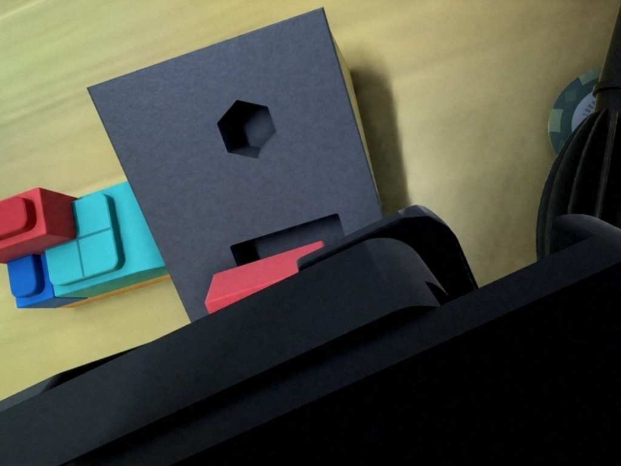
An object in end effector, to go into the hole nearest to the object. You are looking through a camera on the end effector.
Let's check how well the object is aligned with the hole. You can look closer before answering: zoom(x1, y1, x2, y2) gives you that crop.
zoom(110, 140, 380, 410)
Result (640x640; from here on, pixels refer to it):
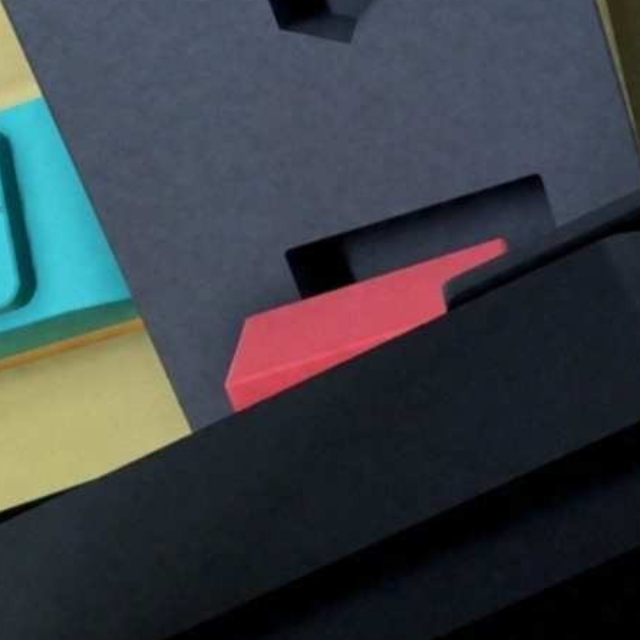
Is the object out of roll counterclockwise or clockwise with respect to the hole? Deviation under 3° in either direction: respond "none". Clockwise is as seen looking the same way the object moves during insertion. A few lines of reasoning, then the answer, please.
Across its leading end, its midline runs from x=267, y=377 to x=523, y=297
Matched to the hole, that would run from x=267, y=378 to x=522, y=296
So it's rolled about 0°
=> none
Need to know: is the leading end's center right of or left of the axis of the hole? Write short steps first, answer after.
Leading end at x=394, y=337, hole at x=431, y=272
Gap along the axis ≈ 8.3 mm
Pushed straight in, it lands at x=397, y=308
Its miss has a component of 32.0 px left
Scale that way ≈ 8.17 px/mm
Offset = 32.0 / 8.17 = 3.9 mm
=> left
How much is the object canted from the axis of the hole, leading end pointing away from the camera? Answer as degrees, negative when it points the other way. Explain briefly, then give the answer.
Leading end at x=394, y=337
10 mm back along its center line: x=393, y=370
If it were straight, that would be at x=391, y=376
The difference has a component of 5.5 px towards the camera
At about 8.17 px/mm, that's 5.5 / 8.17 = 0.7 mm
Its tail end leans asin(0.7 / 10) = 4° that way, so its leading end points away from the camera
=> 4
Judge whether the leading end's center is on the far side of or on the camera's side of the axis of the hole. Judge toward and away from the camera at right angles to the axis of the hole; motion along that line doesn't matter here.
far side
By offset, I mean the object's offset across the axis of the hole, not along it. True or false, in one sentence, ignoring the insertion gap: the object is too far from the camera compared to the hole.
True, it is too far from the camera.
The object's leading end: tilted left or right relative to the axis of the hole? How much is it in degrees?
1° left
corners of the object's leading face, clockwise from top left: x=244, y=318, x=503, y=236, x=542, y=356, x=289, y=434
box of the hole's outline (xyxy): [282, 171, 578, 367]
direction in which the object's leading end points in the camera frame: [-0.05, -0.28, 0.96]
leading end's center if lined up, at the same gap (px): x=430, y=299
